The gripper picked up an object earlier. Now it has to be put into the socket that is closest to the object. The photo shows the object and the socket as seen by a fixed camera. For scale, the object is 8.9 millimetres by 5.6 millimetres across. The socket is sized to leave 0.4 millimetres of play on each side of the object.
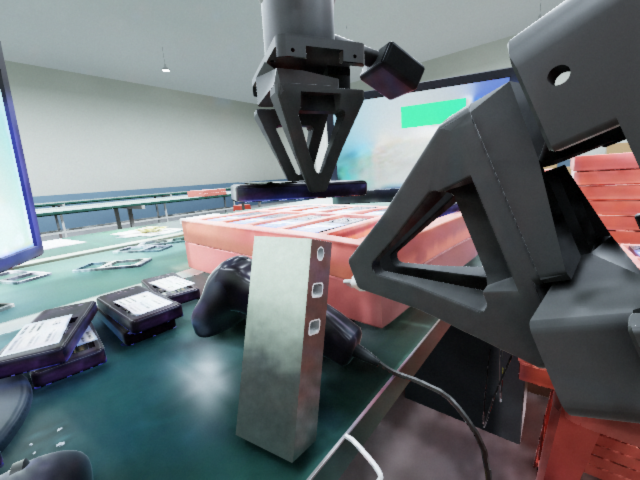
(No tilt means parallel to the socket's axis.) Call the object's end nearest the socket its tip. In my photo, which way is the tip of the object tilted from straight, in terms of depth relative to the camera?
Away from the camera
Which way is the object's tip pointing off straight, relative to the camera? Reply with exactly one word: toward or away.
away
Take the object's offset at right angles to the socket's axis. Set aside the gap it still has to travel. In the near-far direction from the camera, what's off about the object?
It's too near the camera.
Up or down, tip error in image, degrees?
Down 6°
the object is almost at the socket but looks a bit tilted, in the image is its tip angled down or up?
its tip is angled down.
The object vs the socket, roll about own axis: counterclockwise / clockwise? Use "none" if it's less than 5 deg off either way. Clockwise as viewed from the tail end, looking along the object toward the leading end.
Clockwise
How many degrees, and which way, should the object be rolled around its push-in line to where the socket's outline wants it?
25° counterclockwise.
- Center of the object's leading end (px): (347, 283)
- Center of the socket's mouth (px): (317, 290)
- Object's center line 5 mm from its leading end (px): (354, 283)
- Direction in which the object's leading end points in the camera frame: [-0.67, 0.13, 0.73]
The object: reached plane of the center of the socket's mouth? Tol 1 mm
No
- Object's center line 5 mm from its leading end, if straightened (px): (356, 284)
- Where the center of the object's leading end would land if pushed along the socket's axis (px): (315, 279)
